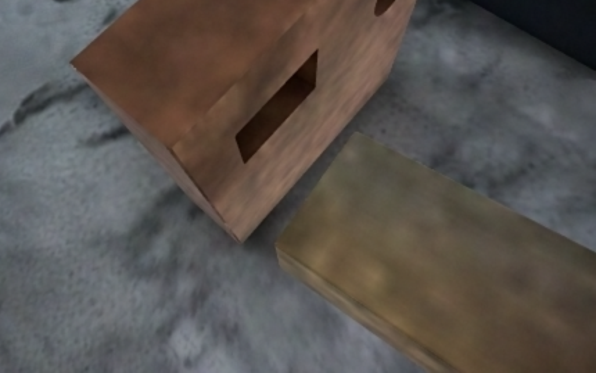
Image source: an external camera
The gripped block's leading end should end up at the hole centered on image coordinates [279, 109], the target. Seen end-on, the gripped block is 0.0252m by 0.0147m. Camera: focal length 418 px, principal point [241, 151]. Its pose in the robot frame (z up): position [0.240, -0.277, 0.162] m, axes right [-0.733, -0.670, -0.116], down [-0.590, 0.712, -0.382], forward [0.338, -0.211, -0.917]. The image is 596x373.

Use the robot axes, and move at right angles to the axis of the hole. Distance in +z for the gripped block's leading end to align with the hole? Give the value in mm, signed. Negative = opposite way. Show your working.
Move down in the image ≈ -10.4 mm, along [0.00, 0.95, -0.31]
Move away from the camera ≈ 18.6 mm, along [0.00, -0.31, -0.95]
z: -10.4 × -0.31 + 18.6 × -0.95 = -14.4 mm
=> -14.4

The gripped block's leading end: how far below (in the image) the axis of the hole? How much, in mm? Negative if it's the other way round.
10.4

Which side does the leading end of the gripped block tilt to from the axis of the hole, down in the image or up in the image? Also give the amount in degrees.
8 deg down

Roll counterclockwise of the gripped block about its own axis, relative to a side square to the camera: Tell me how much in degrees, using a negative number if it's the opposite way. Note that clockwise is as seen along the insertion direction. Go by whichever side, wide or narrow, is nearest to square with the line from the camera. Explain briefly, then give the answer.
Across its leading end, its midline runs from [276, 256] to [351, 149]
Square to the camera, that would run from [280, 259] to [351, 141]
So it's rolled about 20° clockwise
=> -20

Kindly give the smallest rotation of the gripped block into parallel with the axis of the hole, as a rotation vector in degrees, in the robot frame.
[0, -5, -6]

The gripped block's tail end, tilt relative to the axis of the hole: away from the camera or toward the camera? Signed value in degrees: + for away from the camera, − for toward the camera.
-3

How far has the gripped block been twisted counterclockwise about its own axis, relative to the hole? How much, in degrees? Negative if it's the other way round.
-5

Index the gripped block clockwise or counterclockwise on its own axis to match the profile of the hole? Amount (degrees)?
5 deg counterclockwise

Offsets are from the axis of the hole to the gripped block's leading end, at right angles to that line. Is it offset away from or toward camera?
Toward

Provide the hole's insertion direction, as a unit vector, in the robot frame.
[1.00, 0.00, 0.00]

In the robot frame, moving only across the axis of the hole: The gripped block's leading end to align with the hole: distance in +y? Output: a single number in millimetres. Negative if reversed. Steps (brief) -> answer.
Move down in the image ≈ -10.4 mm, along [0.00, 0.95, -0.31]
Move away from the camera ≈ 18.6 mm, along [0.00, -0.31, -0.95]
y: -10.4 × 0.95 + 18.6 × -0.31 = -15.6 mm
=> -15.6
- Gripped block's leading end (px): [316, 200]
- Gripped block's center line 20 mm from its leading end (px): [421, 264]
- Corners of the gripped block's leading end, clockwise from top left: [355, 129], [348, 167], [278, 267], [273, 243]
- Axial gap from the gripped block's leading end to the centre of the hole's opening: 22.7 mm
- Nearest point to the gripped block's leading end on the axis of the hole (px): [357, 166]
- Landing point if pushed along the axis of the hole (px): [226, 129]
